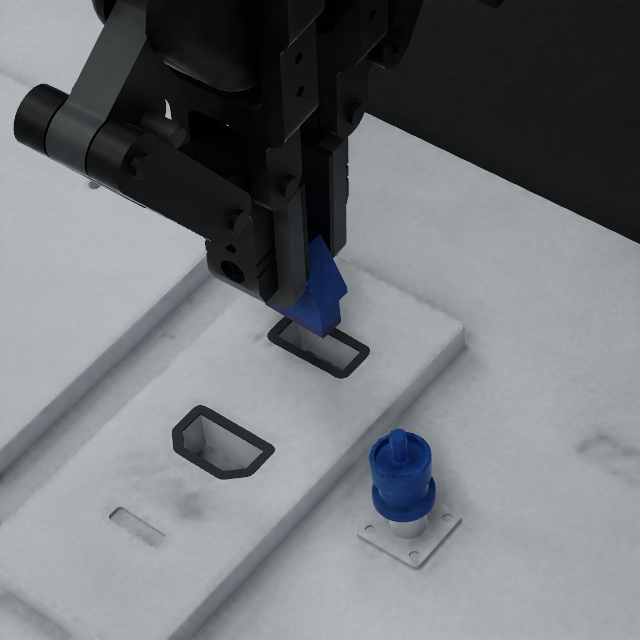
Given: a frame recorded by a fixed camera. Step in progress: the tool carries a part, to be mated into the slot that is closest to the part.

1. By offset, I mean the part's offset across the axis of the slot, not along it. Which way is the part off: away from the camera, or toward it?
away
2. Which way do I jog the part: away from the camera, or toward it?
toward
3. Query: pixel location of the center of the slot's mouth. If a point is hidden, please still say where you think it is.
[318, 343]
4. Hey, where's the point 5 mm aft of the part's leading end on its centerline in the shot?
[301, 299]
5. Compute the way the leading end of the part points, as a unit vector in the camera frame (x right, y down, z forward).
[0.09, 0.65, 0.76]
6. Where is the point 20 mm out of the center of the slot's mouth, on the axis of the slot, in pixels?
[311, 286]
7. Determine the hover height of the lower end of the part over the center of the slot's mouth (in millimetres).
9.2
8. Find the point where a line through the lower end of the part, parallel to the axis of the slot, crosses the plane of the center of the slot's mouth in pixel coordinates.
[306, 339]
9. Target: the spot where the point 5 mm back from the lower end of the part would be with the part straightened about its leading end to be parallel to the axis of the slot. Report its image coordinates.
[301, 299]
